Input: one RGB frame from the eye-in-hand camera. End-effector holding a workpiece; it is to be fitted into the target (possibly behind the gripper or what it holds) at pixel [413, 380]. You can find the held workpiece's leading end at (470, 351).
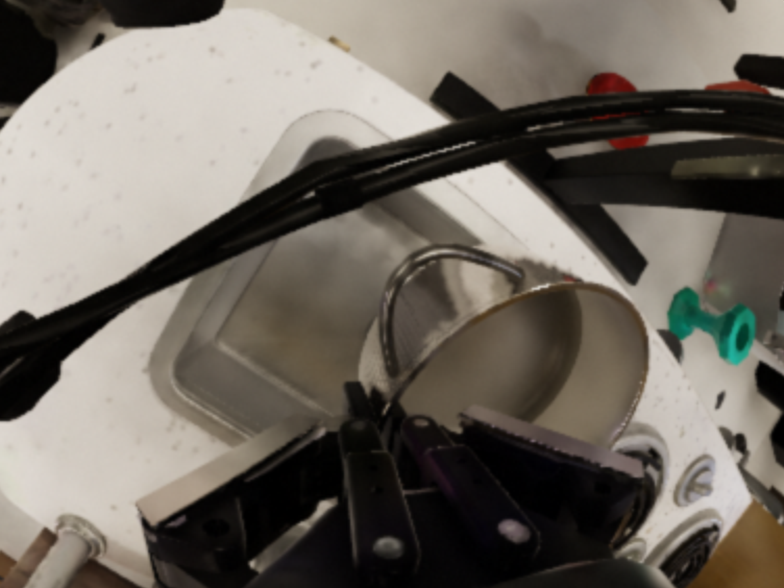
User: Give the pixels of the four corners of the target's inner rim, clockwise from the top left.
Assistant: (321, 126), (615, 371), (456, 549), (161, 382)
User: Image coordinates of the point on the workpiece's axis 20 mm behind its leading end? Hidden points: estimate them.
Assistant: (486, 375)
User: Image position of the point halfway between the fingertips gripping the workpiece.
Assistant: (364, 400)
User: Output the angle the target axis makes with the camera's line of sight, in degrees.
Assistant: 26
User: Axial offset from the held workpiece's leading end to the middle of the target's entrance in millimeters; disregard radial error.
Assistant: Can't tell exactly from this far: roughly 11 to 34 mm. A closer look would help.
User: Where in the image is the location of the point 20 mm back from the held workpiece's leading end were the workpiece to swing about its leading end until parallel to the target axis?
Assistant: (484, 365)
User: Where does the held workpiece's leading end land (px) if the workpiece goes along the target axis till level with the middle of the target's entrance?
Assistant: (460, 342)
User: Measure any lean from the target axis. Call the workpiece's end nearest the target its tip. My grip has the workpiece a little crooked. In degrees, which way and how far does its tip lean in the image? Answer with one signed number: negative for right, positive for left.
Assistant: 6°
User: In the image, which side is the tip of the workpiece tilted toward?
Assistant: Left
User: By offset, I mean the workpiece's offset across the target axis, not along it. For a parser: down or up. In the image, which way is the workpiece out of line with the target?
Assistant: up
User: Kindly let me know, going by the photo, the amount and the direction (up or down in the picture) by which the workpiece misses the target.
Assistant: Up, 22.0 mm
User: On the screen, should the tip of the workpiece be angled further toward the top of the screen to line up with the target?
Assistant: No
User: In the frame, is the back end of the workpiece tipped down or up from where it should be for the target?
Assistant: down
